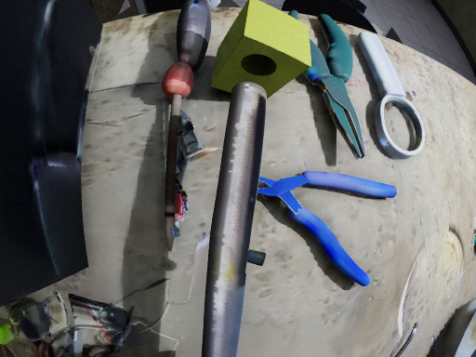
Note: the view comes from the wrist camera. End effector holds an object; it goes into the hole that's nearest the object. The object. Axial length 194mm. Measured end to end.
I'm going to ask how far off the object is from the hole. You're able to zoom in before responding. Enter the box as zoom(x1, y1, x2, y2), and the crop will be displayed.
zoom(180, 40, 390, 250)
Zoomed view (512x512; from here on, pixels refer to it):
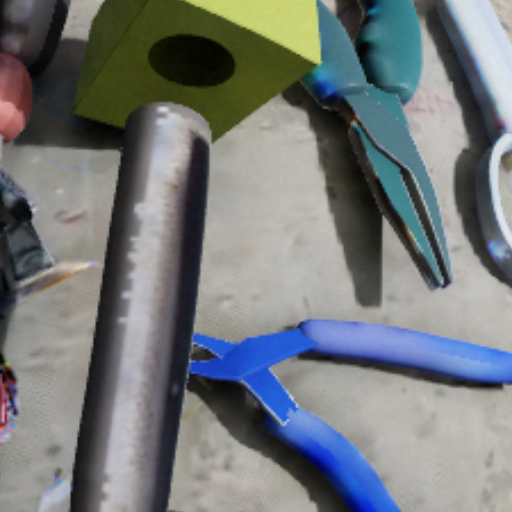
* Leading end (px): (168, 126)
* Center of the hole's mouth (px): (191, 62)
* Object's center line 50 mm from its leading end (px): (142, 357)
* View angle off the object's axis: 55 degrees
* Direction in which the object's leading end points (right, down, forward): [0.11, -0.97, 0.21]
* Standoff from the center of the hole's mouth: 18.9 mm
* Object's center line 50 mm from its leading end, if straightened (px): (142, 359)
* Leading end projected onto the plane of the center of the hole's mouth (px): (175, 60)

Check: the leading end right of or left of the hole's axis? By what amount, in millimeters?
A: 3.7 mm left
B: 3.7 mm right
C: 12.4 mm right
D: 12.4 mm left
A

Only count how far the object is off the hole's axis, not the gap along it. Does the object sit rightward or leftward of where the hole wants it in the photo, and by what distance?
Leftward, 3.7 mm

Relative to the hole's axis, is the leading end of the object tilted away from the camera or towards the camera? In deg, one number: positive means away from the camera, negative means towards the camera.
3

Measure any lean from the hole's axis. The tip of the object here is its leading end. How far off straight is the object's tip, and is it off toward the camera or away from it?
3°, away from the camera

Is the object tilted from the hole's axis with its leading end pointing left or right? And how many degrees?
0 degrees
